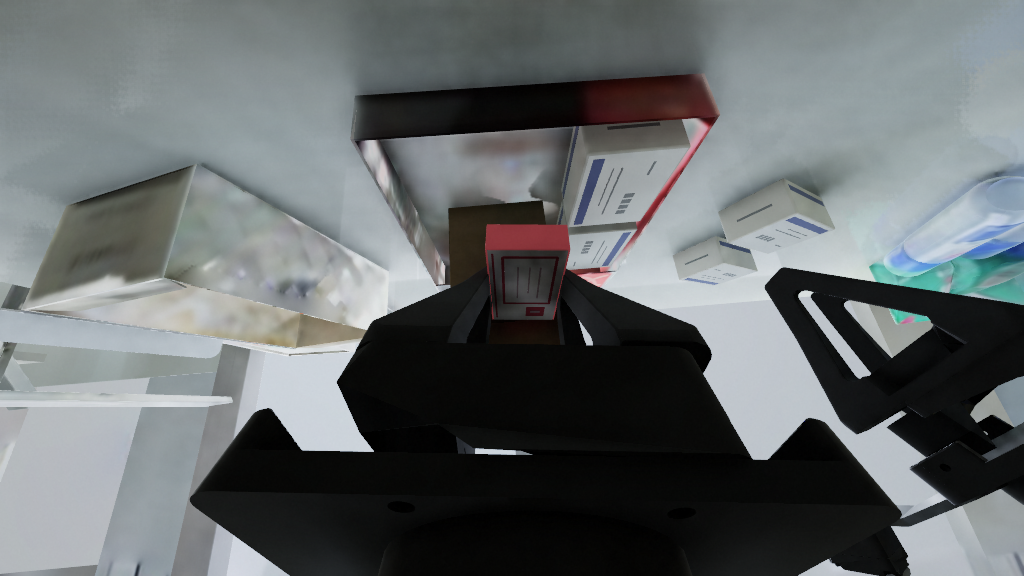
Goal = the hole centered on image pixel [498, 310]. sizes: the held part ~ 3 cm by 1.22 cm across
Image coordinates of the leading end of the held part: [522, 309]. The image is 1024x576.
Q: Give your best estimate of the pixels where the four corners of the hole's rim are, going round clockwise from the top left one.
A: [468, 301], [527, 295], [529, 320], [469, 325]

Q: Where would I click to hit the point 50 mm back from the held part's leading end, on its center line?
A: [527, 241]

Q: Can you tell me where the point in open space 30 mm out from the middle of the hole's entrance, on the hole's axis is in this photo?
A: [494, 292]

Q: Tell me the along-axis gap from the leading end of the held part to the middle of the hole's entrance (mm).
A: 4.4 mm

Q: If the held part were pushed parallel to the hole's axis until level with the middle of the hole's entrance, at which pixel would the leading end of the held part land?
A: [522, 311]

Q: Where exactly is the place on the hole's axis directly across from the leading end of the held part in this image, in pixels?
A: [498, 308]

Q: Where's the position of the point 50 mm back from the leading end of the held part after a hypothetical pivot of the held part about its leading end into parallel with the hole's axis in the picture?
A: [524, 271]

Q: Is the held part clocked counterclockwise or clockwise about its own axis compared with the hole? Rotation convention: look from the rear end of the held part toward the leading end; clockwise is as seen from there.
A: Clockwise

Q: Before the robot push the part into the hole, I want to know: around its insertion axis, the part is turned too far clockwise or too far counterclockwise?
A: Too far clockwise

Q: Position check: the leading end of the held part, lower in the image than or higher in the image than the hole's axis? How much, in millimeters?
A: Lower, 0.5 mm

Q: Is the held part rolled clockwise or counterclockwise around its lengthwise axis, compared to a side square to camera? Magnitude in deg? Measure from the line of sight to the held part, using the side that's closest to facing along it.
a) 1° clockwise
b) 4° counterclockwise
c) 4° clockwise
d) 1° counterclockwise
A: b

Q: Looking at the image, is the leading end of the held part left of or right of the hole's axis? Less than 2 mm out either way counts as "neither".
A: Right

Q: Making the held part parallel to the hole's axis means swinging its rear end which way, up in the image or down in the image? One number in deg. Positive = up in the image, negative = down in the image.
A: -14
